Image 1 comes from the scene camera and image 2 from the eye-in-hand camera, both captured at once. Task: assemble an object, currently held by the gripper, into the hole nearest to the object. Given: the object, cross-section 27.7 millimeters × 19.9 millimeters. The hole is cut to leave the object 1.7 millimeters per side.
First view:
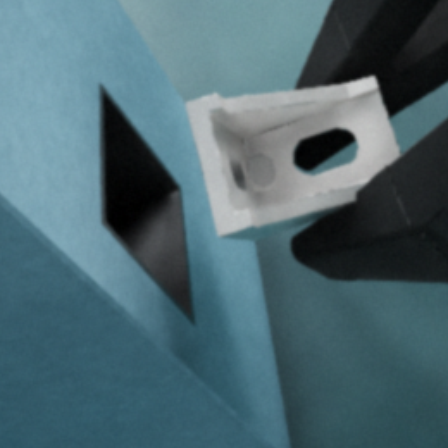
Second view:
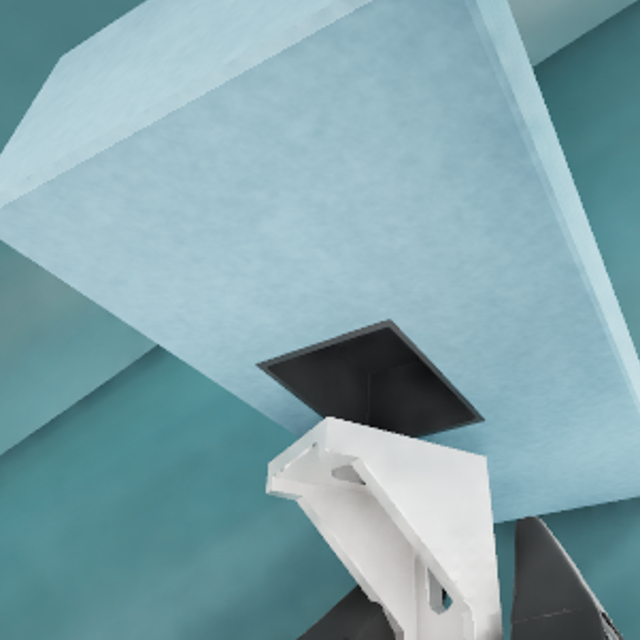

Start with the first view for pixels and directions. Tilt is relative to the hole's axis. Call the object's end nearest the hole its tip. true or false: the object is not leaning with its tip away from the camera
true
